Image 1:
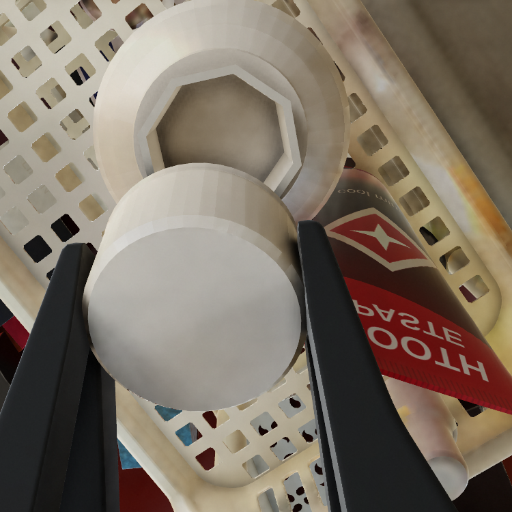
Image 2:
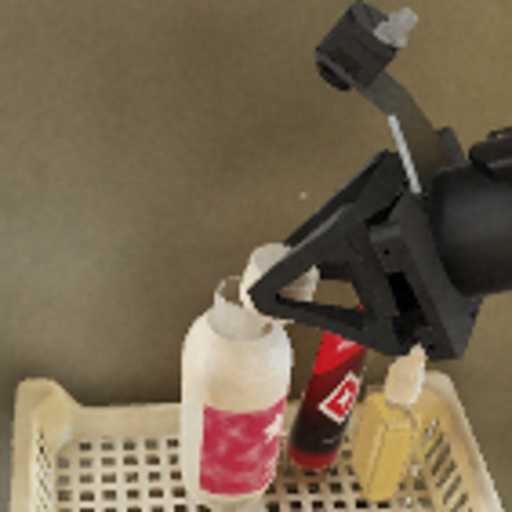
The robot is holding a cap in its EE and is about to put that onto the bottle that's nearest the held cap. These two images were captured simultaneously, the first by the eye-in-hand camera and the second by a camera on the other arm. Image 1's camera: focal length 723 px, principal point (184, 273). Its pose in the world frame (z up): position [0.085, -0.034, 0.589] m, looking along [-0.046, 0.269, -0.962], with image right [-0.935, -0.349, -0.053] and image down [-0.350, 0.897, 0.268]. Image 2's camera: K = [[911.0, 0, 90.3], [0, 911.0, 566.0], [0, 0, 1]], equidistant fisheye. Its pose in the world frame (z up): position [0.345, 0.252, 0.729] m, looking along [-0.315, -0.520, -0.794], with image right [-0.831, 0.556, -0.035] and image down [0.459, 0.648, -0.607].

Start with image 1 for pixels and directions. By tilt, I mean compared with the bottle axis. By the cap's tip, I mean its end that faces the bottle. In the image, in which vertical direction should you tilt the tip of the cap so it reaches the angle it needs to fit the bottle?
Down
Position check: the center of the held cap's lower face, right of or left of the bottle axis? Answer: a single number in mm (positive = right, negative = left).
-2.8
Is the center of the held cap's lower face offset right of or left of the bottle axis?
left
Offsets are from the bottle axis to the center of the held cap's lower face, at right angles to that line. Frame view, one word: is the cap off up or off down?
down
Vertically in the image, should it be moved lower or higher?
Higher
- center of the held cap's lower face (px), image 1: (201, 258)
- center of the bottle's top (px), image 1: (219, 150)
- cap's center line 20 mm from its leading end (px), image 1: (194, 317)
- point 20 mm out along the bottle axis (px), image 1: (218, 164)
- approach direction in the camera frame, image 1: [0.05, -0.27, 0.96]
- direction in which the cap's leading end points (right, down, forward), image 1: [0.07, -0.45, 0.89]
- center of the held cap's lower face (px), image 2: (273, 298)
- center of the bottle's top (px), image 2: (243, 291)
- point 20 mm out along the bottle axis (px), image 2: (246, 258)
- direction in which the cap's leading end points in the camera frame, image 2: [-0.12, 0.49, 0.86]
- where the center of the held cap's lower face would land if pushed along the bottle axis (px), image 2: (272, 306)
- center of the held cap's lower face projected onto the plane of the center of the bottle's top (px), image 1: (202, 251)
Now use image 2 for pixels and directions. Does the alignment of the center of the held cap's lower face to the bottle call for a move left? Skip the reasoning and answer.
yes
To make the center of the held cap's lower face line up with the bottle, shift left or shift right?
left
